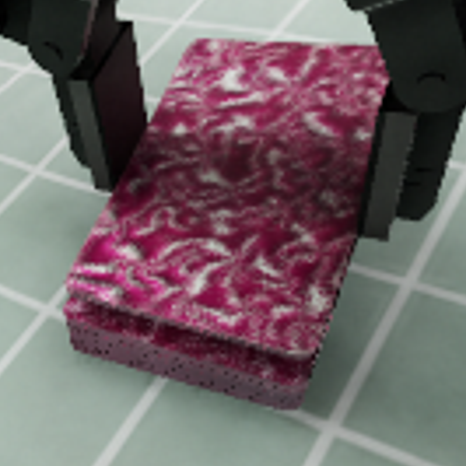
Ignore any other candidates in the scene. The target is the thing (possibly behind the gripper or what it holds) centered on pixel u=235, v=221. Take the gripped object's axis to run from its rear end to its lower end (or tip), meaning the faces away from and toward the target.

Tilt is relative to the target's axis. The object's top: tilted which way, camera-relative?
Toward the camera.

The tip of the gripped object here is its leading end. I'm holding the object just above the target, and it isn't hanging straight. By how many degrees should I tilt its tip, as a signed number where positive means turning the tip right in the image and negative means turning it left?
-3°

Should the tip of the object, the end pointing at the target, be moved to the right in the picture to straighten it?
No

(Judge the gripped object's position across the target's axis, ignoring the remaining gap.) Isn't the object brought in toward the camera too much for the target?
No

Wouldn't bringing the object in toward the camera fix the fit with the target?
Yes
